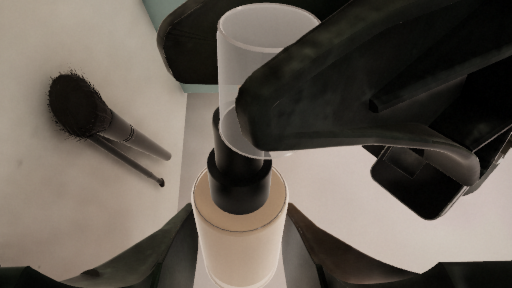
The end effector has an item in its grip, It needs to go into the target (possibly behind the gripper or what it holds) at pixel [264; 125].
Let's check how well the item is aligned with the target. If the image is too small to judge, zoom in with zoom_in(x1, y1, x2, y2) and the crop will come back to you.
zoom_in(80, 0, 340, 260)
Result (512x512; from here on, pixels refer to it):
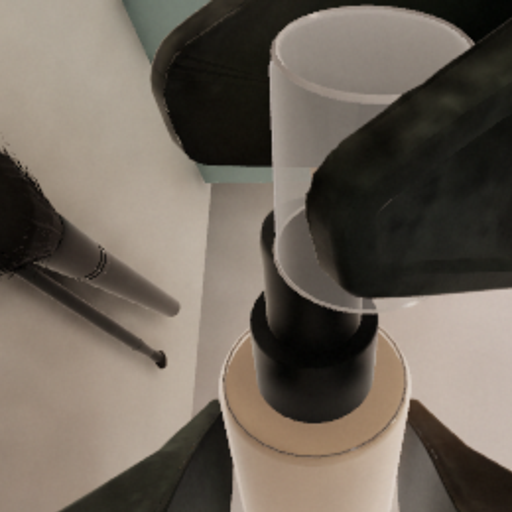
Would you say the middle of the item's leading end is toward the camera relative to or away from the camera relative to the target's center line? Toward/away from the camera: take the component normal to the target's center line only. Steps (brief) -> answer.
Leading end at (312, 227), target at (364, 248)
Gap along the axis ≈ 8.6 mm
Pushed straight in, it lands at (311, 180)
Its miss has a component of 66.8 px away from the camera
Scale that way ≈ 4.71 px/mm
Offset = 66.8 / 4.71 = 14.2 mm
Answer: away
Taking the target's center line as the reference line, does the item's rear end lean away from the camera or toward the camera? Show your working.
Leading end at (312, 227)
50 mm back along its center line: (316, 408)
If it were straight, that would be at (315, 415)
The difference has a component of 7.4 px away from the camera
At about 4.12 px/mm, that's 7.4 / 4.12 = 1.8 mm
Its rear end leans asin(1.8 / 50) = 2° that way, so its leading end points toward the camera
Answer: away
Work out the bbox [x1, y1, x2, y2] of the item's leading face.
[258, 193, 366, 265]
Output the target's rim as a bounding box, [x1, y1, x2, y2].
[279, 196, 450, 309]
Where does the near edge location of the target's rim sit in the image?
(366, 311)
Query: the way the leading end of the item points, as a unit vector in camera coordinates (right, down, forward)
[0.02, -0.68, -0.73]
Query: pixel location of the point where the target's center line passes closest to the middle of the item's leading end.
(361, 295)
